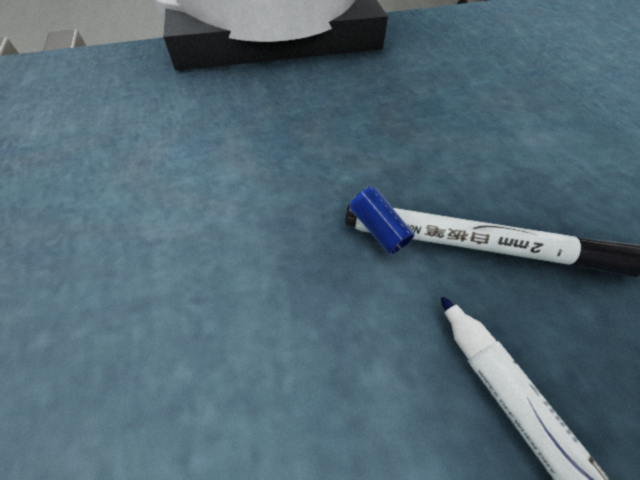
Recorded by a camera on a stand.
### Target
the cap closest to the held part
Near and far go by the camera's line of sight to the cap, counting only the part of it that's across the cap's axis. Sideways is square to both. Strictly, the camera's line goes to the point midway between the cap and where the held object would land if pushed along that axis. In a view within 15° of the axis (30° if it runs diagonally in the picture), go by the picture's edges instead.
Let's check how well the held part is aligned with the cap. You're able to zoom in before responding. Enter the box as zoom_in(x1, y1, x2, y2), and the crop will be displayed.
zoom_in(350, 170, 550, 370)
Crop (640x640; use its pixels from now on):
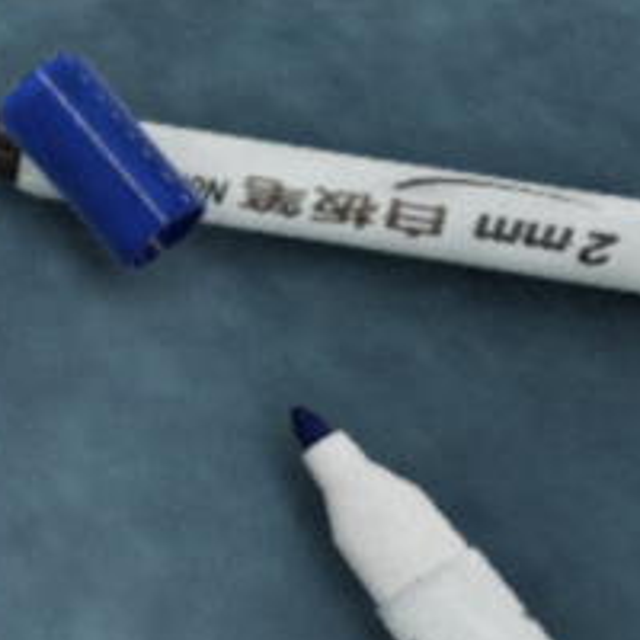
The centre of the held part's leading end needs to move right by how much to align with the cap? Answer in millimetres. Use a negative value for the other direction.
+1.8
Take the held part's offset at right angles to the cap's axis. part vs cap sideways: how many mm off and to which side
1.8 mm, left
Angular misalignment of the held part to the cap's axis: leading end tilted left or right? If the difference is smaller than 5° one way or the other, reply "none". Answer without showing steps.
none
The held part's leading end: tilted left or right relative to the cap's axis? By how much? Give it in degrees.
right, 3°
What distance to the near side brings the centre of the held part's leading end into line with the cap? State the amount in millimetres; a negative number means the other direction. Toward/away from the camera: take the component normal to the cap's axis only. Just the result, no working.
+2.6
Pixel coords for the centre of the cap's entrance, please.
[166, 238]
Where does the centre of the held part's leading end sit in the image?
[294, 408]
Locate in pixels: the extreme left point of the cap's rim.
[131, 267]
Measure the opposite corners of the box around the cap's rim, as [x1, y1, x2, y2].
[130, 208, 203, 267]
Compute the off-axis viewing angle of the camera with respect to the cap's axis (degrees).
78°
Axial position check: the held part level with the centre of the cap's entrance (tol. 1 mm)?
no
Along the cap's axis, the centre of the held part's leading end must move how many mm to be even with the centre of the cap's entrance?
29.0 mm
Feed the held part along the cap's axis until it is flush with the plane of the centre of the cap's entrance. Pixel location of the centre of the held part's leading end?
[159, 249]
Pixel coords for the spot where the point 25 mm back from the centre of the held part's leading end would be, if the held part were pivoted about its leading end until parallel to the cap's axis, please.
[427, 565]
